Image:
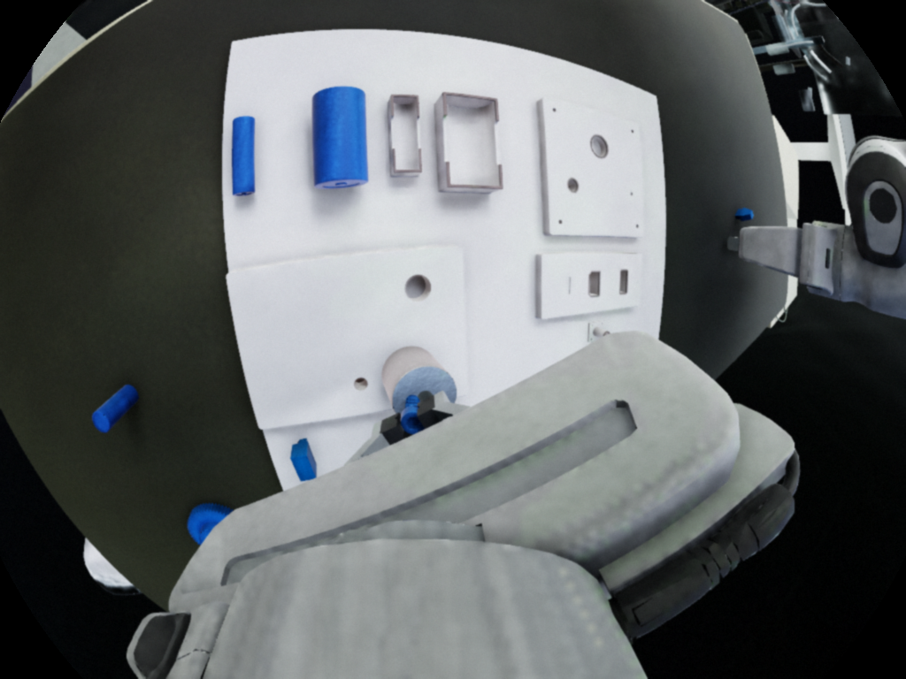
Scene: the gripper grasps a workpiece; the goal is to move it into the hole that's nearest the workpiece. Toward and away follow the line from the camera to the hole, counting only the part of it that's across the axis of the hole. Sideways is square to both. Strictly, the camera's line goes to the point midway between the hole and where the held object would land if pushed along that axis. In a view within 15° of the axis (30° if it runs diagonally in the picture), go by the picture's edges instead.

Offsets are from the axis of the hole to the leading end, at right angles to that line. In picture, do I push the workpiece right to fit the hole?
Yes

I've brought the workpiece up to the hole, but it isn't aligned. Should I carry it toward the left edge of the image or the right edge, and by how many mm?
The right edge, 7 mm

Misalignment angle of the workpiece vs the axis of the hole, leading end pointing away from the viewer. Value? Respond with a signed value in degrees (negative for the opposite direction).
8

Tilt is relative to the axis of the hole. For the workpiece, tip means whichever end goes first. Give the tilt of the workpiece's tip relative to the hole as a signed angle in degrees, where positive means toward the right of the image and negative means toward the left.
+10°

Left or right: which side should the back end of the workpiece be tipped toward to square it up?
Right
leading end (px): (412, 401)
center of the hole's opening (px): (425, 397)
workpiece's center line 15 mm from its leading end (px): (413, 412)
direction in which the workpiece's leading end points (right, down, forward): [-0.12, -0.23, 0.97]
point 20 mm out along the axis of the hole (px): (435, 413)
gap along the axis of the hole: 1 mm
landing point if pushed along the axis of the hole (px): (412, 400)
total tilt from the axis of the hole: 13°
